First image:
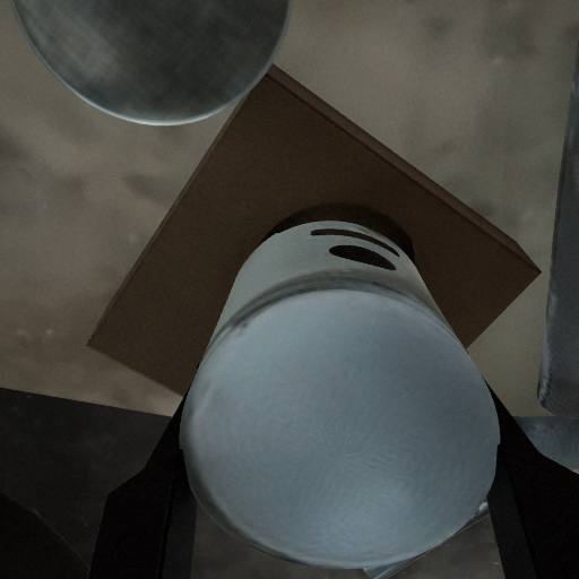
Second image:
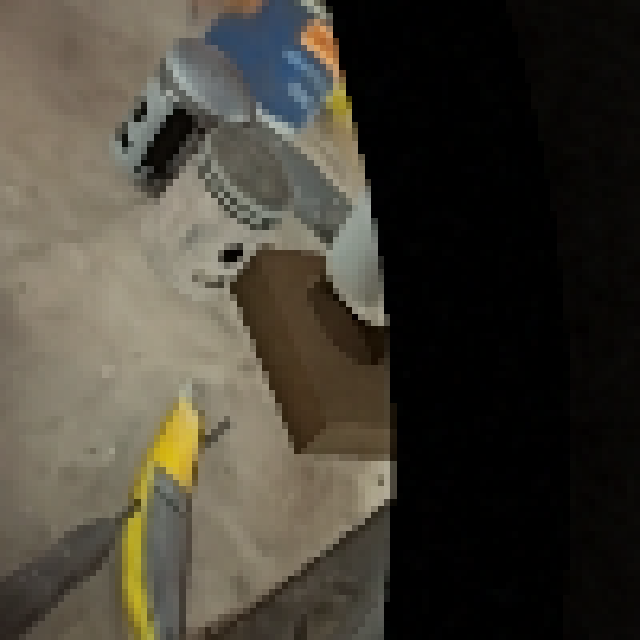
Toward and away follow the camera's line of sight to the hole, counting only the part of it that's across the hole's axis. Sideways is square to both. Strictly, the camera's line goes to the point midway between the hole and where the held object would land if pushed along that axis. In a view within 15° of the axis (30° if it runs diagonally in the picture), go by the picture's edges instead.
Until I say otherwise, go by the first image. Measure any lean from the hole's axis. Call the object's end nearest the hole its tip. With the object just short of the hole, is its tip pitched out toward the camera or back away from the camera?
Back away from the camera
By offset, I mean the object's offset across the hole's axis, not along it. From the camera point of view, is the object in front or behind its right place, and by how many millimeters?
In front, 4 mm
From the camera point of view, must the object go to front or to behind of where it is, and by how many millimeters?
To behind, 4 mm
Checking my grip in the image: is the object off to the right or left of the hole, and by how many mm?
Left, 3 mm
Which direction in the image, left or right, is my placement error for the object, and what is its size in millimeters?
Left, 3 mm
